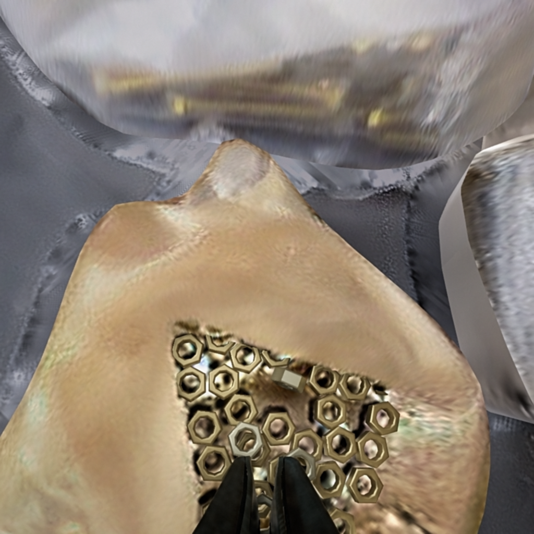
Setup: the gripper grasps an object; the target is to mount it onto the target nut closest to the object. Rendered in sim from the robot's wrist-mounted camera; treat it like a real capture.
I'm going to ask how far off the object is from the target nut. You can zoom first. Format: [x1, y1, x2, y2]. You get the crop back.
[210, 434, 310, 534]
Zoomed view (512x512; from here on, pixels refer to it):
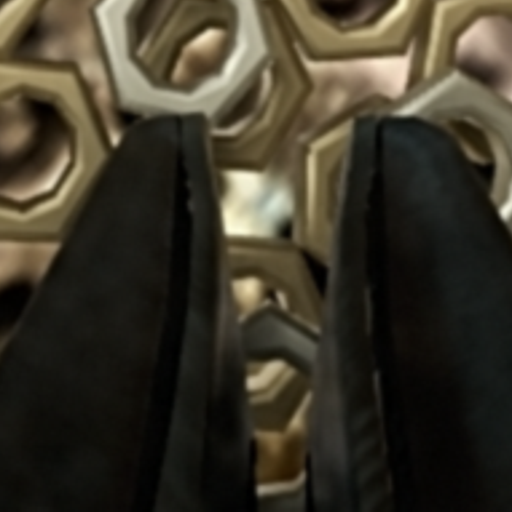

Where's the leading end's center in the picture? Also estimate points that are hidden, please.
(270, 419)

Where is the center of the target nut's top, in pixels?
(245, 336)

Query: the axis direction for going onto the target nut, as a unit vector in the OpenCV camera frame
[-0.14, 0.34, 0.93]

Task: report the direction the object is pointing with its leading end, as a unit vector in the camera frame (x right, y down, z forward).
[0.00, 0.43, 0.91]

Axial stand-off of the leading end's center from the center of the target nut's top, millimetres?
Can't tell exactly when looking along the axis: roughly 7 to 20 mm. A look from the side would settle it.

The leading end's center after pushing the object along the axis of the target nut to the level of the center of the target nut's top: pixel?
(242, 378)

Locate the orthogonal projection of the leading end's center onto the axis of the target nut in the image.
(273, 372)

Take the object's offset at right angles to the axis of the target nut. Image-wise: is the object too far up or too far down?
Too far down

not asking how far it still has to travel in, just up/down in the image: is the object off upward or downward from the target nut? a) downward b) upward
a

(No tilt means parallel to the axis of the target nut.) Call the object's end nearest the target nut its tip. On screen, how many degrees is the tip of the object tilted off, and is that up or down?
5°, down

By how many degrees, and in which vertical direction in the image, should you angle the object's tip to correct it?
5° up

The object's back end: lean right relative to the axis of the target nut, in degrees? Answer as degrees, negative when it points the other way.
-8

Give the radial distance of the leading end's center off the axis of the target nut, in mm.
1.8
